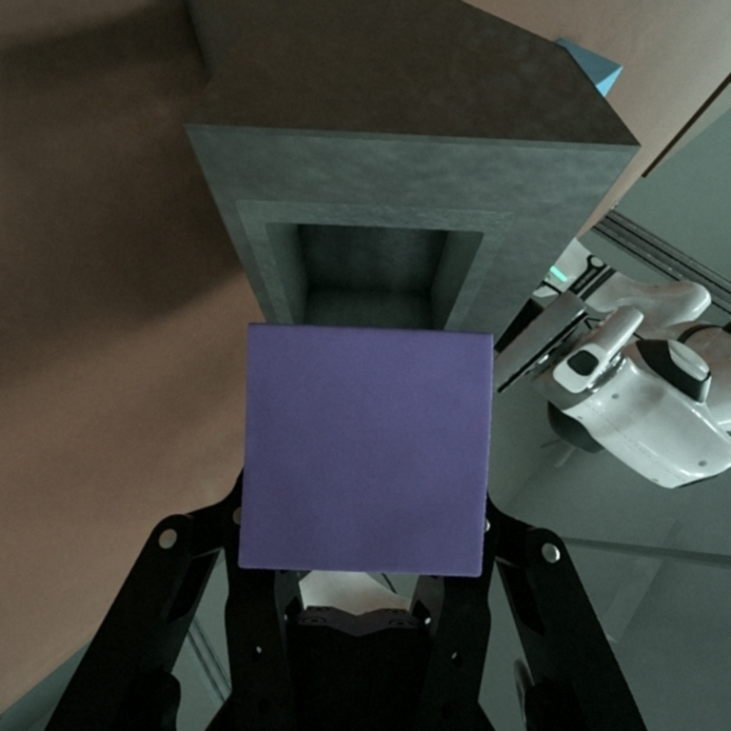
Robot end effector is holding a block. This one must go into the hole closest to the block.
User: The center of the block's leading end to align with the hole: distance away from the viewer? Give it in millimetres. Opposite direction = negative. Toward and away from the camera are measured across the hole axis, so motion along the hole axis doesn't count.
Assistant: 0.2

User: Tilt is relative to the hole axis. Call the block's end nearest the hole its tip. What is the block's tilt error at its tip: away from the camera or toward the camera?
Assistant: The tip is off by 28° toward the camera.

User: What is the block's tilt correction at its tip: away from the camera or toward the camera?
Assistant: The tip needs 28° away from the camera.
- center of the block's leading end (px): [368, 339]
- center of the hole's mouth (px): [370, 301]
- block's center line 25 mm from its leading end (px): [365, 412]
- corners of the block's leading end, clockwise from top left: [246, 321], [495, 332], [435, 349], [299, 343]
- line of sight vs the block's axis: 84°
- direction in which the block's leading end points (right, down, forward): [0.04, -1.00, 0.01]
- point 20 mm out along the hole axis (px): [368, 347]
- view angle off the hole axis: 49°
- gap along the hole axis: 16.9 mm
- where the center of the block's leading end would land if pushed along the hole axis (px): [370, 301]
